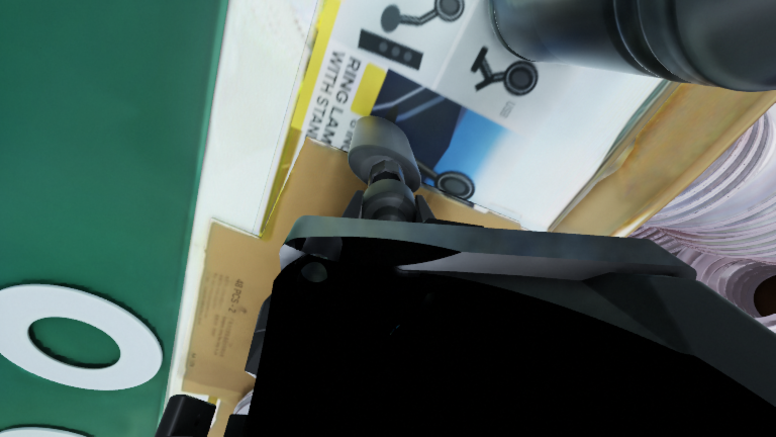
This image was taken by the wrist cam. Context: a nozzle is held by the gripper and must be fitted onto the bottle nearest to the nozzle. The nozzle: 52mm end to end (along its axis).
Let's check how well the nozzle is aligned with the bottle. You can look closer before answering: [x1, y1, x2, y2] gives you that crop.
[330, 120, 450, 240]
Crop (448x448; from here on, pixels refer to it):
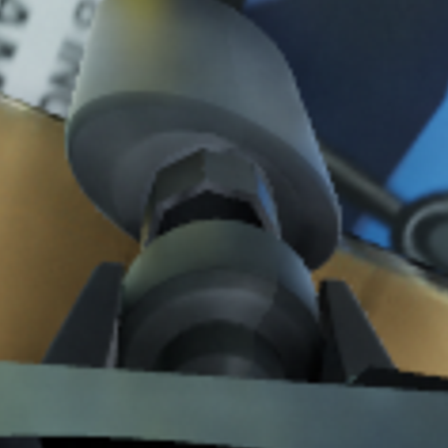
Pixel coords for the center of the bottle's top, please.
(211, 246)
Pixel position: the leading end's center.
(218, 310)
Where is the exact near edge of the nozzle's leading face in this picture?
(210, 218)
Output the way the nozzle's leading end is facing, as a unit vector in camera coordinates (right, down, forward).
[-0.01, -0.51, 0.86]
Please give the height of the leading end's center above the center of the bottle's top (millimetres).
23.5
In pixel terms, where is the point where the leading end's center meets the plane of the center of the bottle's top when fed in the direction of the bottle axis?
(211, 237)
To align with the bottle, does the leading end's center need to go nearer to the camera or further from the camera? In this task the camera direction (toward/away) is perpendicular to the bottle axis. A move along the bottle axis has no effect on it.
Further
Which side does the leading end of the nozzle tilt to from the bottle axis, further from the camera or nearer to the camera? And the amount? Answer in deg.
0 degrees
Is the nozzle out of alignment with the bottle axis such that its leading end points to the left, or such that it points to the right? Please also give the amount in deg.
2 degrees right
